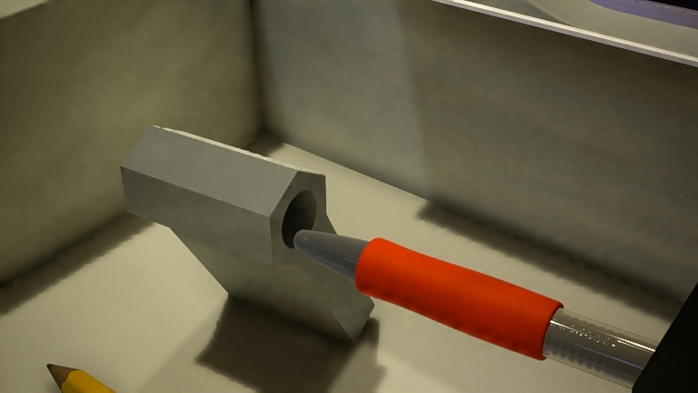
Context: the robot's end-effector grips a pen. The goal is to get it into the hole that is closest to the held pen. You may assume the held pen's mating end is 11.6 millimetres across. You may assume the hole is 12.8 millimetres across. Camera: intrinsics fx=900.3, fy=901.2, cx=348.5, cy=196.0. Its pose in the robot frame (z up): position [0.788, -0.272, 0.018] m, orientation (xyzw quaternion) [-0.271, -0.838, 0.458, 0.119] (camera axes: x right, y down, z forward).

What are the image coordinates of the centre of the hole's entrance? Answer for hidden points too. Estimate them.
[299, 219]

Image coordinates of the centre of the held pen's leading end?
[298, 238]

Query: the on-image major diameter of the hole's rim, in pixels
60 px

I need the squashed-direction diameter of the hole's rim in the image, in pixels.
31 px

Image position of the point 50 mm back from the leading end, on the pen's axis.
[523, 321]

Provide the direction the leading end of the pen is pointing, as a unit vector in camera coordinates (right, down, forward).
[-0.84, -0.28, 0.46]

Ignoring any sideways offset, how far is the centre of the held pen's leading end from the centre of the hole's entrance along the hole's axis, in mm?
2.8 mm

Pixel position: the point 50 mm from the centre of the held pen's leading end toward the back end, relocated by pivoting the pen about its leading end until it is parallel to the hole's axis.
[524, 317]

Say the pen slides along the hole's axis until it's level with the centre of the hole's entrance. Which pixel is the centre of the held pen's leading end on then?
[287, 234]

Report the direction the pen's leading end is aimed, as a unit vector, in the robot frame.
[0.39, -0.92, 0.02]

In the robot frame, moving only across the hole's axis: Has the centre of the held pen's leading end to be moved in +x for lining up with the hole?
No

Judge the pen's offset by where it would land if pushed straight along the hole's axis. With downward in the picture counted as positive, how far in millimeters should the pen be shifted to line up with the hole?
-3.9 mm

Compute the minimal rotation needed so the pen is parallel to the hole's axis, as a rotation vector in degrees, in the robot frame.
[1, 0, 0]

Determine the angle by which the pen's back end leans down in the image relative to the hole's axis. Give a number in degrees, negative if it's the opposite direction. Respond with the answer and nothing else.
1

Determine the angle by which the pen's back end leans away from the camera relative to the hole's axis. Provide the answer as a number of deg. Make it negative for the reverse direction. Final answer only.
1

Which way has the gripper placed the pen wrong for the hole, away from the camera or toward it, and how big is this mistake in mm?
Toward the camera, 2.7 mm.

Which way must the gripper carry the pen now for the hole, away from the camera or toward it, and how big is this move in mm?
Away from the camera, 2.7 mm.

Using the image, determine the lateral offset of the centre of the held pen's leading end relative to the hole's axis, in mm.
4.7 mm
